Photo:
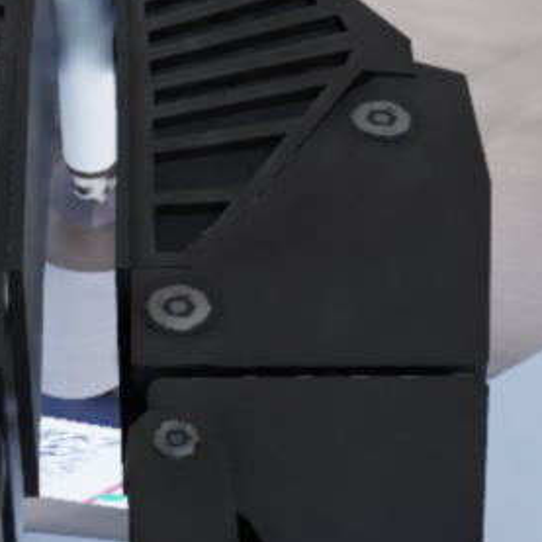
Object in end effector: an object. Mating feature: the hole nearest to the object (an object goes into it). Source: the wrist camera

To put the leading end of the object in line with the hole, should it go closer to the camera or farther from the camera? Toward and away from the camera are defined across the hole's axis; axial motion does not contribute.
farther
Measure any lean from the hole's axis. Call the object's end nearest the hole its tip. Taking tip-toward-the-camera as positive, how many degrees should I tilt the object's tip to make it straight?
-17.1 degrees
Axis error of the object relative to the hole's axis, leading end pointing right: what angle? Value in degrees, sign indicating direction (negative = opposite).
6.8
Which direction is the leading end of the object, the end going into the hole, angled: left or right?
right
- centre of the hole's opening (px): [88, 187]
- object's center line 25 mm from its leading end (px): [85, 44]
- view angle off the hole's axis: 25.5°
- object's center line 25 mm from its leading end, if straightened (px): [104, 97]
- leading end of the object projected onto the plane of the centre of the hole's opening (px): [91, 202]
